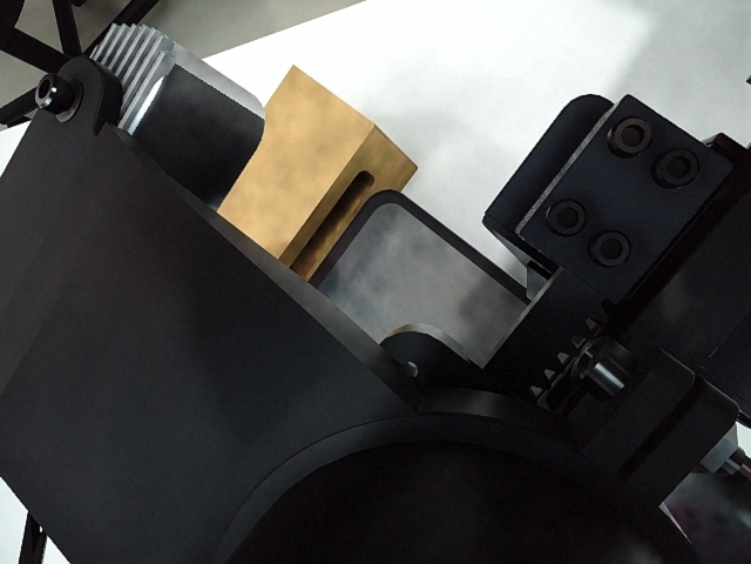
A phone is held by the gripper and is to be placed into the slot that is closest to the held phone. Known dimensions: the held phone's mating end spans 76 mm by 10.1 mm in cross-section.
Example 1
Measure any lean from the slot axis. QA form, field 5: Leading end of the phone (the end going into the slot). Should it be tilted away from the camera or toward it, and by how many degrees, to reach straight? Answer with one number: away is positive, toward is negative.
-8.7°
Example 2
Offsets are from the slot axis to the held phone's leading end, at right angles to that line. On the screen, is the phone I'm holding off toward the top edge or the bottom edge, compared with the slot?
top
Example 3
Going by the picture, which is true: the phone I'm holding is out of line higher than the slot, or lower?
higher
